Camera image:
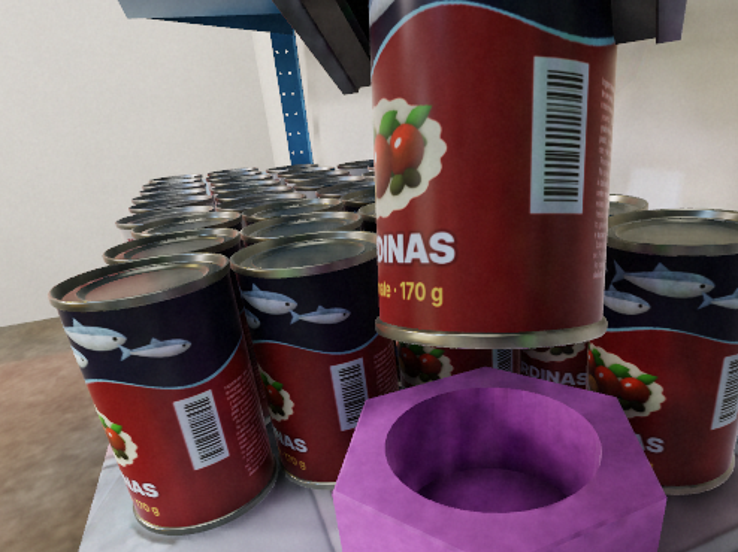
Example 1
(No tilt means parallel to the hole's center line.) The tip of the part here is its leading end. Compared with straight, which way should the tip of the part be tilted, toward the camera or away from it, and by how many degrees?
Away from the camera, 14°
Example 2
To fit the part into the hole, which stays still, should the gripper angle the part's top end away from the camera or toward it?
Angle the top end 14 degrees toward the camera.
